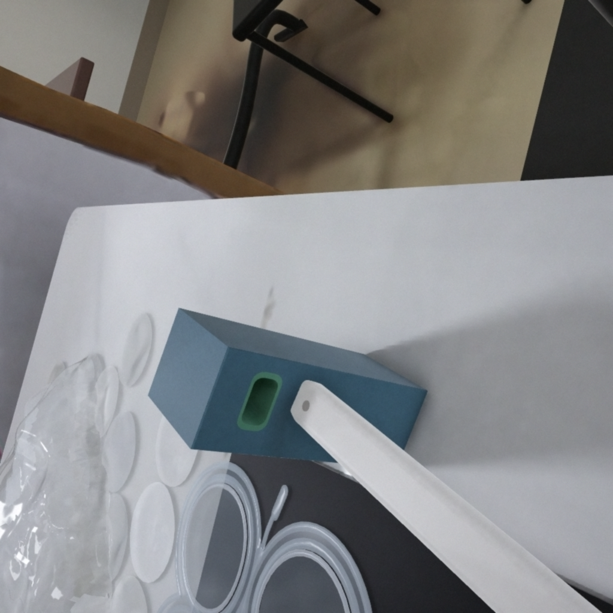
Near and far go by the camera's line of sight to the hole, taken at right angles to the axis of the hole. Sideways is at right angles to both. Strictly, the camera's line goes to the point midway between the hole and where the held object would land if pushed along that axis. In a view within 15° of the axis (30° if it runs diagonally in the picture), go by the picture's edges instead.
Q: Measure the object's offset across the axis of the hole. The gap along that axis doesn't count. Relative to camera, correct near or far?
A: Near
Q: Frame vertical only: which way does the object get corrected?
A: Toward the bottom
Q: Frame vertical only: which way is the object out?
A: Toward the top
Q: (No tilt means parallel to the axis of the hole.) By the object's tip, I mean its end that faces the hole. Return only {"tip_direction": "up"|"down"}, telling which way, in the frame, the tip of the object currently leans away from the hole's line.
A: {"tip_direction": "up"}
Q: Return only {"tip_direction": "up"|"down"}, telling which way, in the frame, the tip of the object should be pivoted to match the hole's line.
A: {"tip_direction": "down"}
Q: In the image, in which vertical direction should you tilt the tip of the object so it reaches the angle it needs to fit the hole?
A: Down
